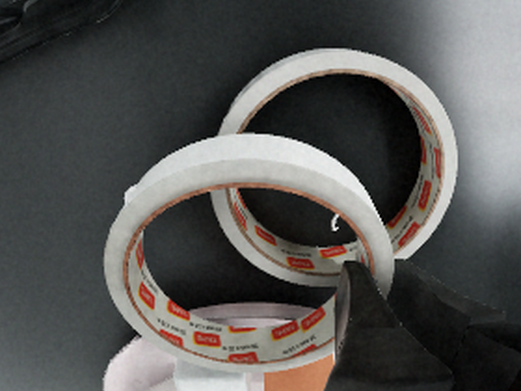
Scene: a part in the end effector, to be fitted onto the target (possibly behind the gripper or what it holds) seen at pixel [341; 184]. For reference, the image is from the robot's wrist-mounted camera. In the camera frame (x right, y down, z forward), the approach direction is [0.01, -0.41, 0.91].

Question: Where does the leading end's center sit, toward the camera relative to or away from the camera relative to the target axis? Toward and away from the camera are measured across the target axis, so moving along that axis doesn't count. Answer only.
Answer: away
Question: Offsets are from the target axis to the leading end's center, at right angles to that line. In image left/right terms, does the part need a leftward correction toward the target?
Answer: No
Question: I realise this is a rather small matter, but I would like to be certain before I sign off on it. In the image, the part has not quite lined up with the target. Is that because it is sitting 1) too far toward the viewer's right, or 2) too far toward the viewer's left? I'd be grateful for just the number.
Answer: 2
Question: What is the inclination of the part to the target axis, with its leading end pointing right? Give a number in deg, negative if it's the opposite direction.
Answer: 0
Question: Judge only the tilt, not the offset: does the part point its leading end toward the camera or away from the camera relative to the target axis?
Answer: toward
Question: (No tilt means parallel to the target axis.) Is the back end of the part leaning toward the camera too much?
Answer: No
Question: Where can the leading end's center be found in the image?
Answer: (249, 258)
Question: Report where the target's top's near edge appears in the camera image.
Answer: (323, 50)
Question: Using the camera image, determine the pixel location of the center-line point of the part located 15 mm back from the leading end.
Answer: (248, 288)
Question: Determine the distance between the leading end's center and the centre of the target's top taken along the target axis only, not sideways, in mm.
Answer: 9
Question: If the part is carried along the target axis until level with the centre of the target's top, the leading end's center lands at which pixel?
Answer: (250, 244)
